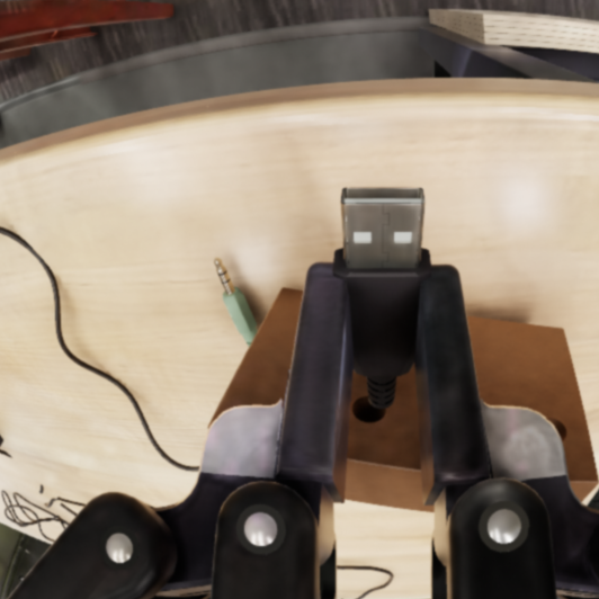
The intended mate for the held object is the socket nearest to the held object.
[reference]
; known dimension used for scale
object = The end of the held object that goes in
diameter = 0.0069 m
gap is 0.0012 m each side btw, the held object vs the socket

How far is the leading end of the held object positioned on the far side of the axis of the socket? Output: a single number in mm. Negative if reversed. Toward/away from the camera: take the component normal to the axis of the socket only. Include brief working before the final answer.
Leading end at (381,398), socket at (369,409)
Gap along the axis ≈ 12.6 mm
Pushed straight in, it lands at (378,427)
Its miss has a component of 17.4 px towards the camera
Scale that way ≈ 2.97 px/mm
Offset = 17.4 / 2.97 = 5.9 mm
So: -5.9
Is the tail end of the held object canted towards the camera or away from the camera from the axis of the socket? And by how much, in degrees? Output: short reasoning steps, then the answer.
Leading end at (381,398)
50 mm back along its center line: (382,233)
If it were straight, that would be at (403,210)
The difference has a component of 21.9 px towards the camera
At about 2.86 px/mm, that's 21.9 / 2.86 = 7.7 mm
Its tail end leans asin(7.7 / 50) = 9° that way, so its leading end points away from the camera
So: towards, 9°
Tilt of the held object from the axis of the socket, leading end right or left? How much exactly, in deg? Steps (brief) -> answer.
Leading end at (381,398)
50 mm back along its center line: (382,233)
If it were straight, that would be at (403,210)
The difference has a component of 18.5 px left
At about 6.16 px/mm, that's 18.5 / 6.16 = 3.0 mm
Its tail end leans asin(3.0 / 50) = 3° that way, so its leading end points right
So: right, 3°
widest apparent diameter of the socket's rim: 34 px
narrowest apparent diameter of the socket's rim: 26 px
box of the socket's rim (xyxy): [352, 396, 386, 422]
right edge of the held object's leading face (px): (394,399)
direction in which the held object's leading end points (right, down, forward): [-0.03, 0.75, 0.66]
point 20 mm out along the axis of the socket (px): (373,359)
